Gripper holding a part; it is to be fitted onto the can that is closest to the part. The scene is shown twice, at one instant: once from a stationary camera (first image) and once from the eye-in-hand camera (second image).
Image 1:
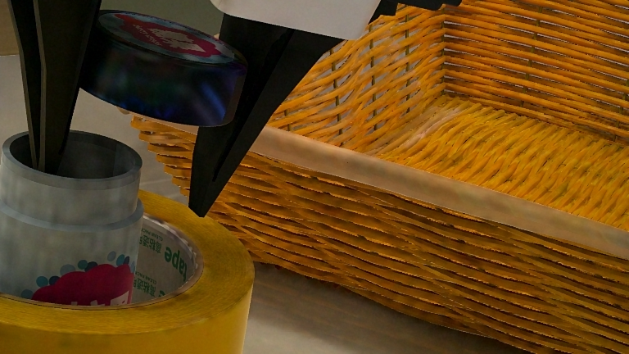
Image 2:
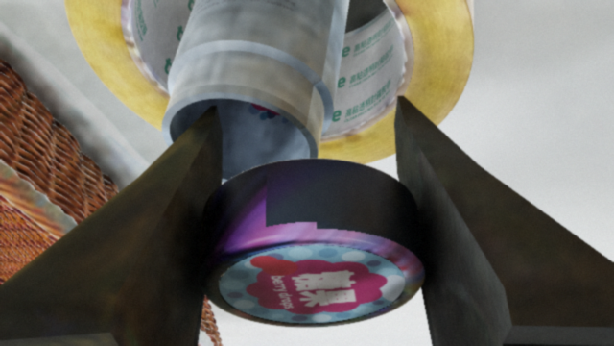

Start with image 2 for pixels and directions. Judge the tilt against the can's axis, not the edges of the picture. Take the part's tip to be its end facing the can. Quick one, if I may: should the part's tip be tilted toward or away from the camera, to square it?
Toward

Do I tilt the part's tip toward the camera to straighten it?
Yes.

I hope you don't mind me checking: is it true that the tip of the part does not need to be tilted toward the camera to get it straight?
No

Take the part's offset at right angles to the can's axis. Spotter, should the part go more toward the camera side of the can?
No

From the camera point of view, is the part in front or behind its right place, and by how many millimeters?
In front, 4 mm

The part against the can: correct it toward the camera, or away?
away

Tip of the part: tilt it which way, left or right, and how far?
9° to the right

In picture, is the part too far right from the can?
Yes
